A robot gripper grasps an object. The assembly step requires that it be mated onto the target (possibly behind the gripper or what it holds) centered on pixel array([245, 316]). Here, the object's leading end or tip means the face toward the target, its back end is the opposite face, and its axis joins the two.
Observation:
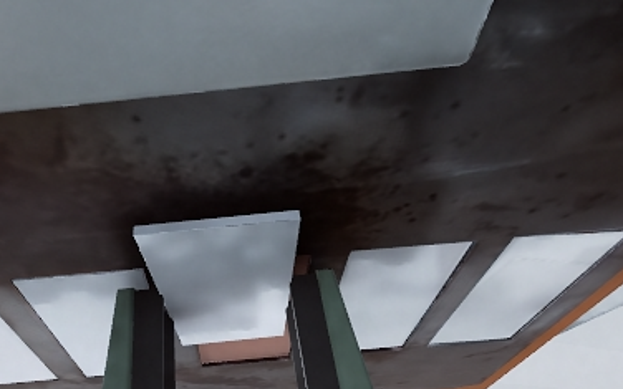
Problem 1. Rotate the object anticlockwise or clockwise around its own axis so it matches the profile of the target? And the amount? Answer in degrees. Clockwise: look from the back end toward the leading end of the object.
2.0° clockwise
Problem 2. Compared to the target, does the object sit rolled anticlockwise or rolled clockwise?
Anticlockwise
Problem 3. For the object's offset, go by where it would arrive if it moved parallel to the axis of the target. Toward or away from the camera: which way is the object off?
Toward the camera
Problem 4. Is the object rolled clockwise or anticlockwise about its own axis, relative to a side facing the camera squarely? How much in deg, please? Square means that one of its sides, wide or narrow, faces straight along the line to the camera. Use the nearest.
1.2° anticlockwise
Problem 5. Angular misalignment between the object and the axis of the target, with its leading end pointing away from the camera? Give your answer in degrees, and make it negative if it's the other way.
-5.2
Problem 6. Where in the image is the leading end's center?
[226, 290]
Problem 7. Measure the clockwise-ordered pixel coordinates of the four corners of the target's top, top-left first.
[180, 258], [311, 247], [289, 354], [201, 362]
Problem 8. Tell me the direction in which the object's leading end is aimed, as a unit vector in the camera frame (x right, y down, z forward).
[-0.09, -0.85, 0.52]
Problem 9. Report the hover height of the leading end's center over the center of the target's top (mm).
5.8
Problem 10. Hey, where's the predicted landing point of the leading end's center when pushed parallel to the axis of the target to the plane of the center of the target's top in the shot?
[224, 272]
